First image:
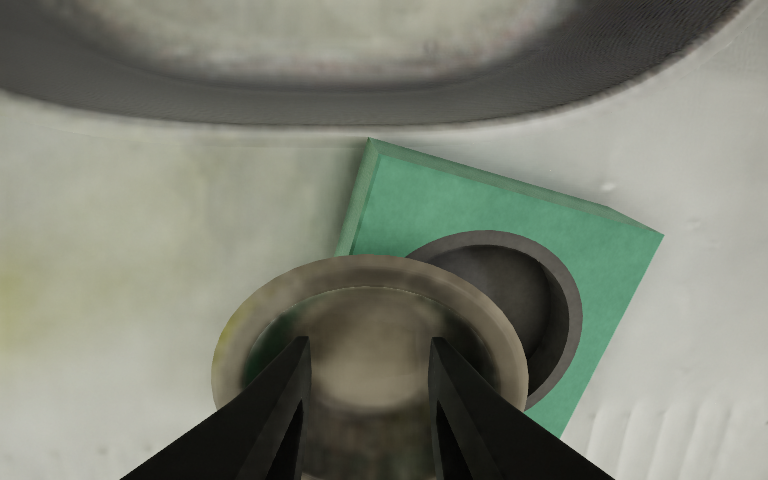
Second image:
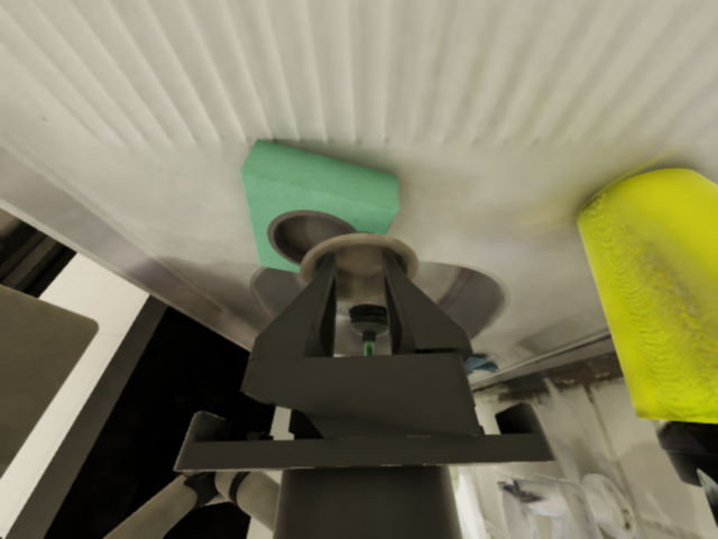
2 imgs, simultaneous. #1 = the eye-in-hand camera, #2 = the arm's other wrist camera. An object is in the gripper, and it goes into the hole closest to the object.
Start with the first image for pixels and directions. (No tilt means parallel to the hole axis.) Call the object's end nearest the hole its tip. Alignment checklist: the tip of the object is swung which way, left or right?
right
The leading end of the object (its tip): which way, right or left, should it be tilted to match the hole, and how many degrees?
Left, 8°
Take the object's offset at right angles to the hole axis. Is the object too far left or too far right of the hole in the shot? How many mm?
Left, 25.4 mm
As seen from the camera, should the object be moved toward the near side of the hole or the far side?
far
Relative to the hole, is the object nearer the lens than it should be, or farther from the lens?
Nearer
